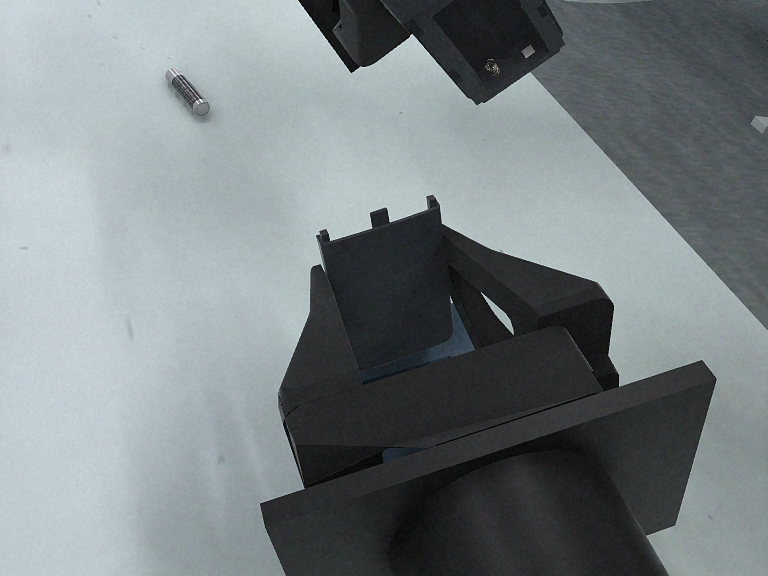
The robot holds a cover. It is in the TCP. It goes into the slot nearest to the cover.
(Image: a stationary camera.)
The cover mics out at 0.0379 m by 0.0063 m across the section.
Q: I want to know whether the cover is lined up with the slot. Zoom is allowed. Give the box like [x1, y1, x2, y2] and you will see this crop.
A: [210, 120, 550, 460]
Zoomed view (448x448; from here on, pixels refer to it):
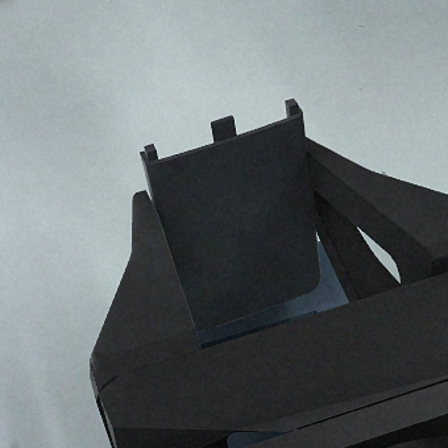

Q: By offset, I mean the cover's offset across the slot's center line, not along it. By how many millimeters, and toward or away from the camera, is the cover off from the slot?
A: 3 mm away from the camera.

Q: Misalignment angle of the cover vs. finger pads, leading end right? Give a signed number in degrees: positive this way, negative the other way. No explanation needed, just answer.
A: 0.6

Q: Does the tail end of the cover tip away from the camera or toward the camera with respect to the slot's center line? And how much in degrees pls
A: Away, 9.6°

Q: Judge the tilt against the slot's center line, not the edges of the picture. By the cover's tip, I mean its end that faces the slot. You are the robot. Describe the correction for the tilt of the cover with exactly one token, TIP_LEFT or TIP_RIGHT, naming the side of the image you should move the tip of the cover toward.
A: TIP_LEFT

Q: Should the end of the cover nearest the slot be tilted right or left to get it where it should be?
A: left

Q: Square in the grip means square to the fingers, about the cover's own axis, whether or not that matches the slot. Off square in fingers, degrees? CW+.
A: -2.4°

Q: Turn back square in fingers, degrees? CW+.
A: +2.4°
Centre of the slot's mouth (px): (254, 340)
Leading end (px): (253, 307)
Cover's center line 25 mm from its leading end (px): (241, 238)
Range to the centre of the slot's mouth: 29.1 cm
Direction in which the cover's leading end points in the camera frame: [0.14, 0.73, 0.67]

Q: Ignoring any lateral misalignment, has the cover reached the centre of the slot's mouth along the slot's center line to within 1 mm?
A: No
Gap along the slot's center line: 12 mm
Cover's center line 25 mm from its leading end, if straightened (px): (256, 251)
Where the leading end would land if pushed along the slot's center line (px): (252, 330)
